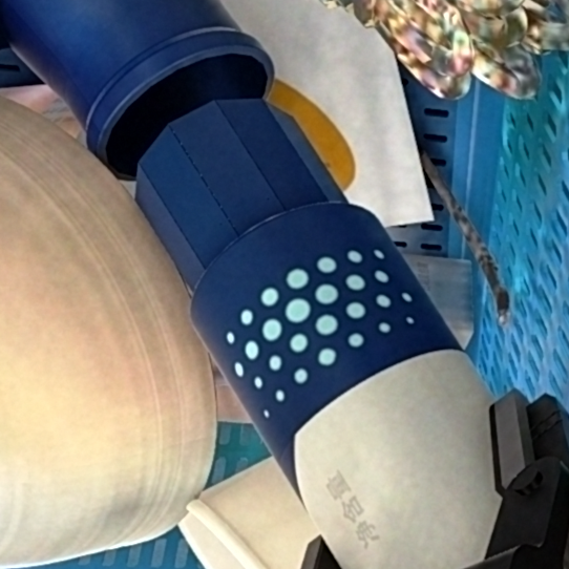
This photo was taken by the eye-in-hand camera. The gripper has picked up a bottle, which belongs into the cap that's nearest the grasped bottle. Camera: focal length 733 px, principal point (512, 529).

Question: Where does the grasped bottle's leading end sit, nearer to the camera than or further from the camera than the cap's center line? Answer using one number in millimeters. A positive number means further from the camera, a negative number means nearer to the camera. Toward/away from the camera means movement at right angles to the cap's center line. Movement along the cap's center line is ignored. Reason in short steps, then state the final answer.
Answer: Leading end at (222, 171), cap at (189, 119)
Gap along the axis ≈ 15.4 mm
Pushed straight in, it lands at (180, 110)
Its miss has a component of 12.8 px nearer to the camera
Scale that way ≈ 2.07 px/mm
Offset = 12.8 / 2.07 = 6.2 mm
So: -6.2
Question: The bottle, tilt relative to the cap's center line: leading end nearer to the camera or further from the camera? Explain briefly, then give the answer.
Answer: If it were straight, the bottle would be seen about 71° from end-on
It's seen about 54° from end-on
Its back end leans 71 - 54 = 17° nearer to the camera, so its leading end points further from the camera
So: further
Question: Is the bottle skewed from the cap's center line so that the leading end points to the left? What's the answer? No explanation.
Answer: no
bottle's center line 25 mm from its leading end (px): (277, 258)
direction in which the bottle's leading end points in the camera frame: [-0.54, -0.84, 0.07]
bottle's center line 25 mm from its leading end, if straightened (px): (288, 266)
